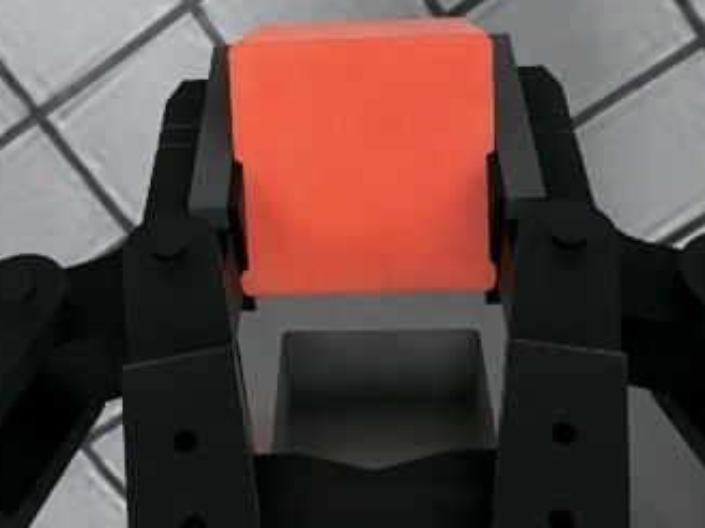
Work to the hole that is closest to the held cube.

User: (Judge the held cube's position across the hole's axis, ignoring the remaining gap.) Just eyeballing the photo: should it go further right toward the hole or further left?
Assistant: It should go further right.

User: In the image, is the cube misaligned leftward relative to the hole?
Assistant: Yes

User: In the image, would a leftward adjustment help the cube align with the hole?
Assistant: No

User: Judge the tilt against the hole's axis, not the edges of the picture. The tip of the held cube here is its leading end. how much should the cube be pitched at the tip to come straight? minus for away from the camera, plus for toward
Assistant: -20°

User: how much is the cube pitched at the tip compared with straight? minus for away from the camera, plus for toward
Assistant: +20°

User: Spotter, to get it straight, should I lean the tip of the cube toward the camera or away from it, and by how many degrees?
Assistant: Away from the camera, 20°
